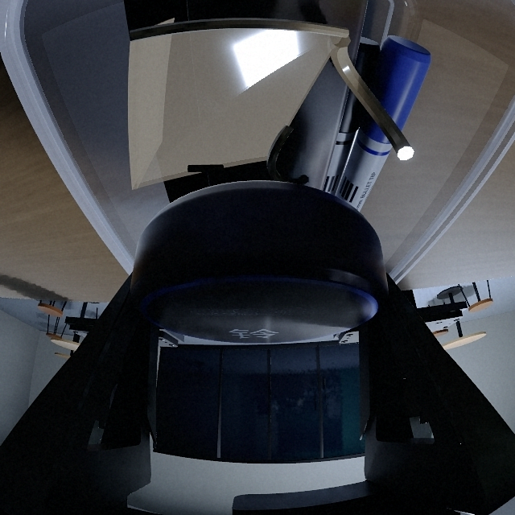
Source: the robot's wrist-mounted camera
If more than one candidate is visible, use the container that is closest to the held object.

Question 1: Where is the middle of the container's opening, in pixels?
(273, 255)
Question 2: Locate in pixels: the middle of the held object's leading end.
(259, 262)
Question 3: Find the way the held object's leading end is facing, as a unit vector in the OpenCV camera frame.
[0.00, -0.89, 0.46]
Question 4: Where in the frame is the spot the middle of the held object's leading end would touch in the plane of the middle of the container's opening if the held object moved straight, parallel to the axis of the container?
(259, 253)
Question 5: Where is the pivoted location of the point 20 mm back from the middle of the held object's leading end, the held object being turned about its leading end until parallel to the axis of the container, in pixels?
(259, 319)
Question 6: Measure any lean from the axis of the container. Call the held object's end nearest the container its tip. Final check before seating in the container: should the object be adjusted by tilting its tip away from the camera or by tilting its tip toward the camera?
It should be adjusted by tilting its tip 3.9° away from the camera.
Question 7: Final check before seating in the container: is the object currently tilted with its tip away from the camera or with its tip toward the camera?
It is tilted with its tip 3.9° toward the camera.
